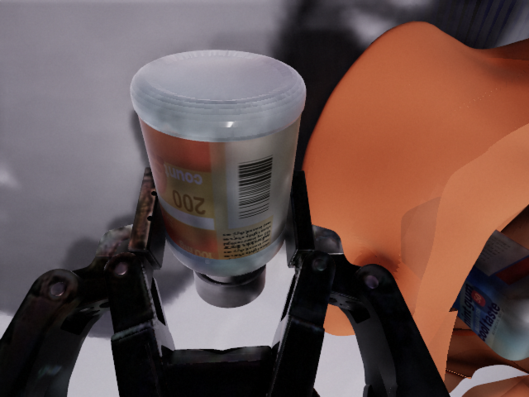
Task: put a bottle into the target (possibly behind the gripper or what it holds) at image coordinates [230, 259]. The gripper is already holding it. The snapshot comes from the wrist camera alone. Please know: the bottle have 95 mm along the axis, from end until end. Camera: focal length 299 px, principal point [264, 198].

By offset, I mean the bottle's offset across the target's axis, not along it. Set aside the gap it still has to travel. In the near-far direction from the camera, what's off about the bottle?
It's too near the camera.
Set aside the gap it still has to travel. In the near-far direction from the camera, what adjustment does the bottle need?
Move it farther from the camera.
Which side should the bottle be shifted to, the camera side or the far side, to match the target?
The far side, 2.1 mm.
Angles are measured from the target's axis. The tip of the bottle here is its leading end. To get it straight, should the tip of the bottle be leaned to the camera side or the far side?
Lean it 11° to the camera side.
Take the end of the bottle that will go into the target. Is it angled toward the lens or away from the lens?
Away from the lens
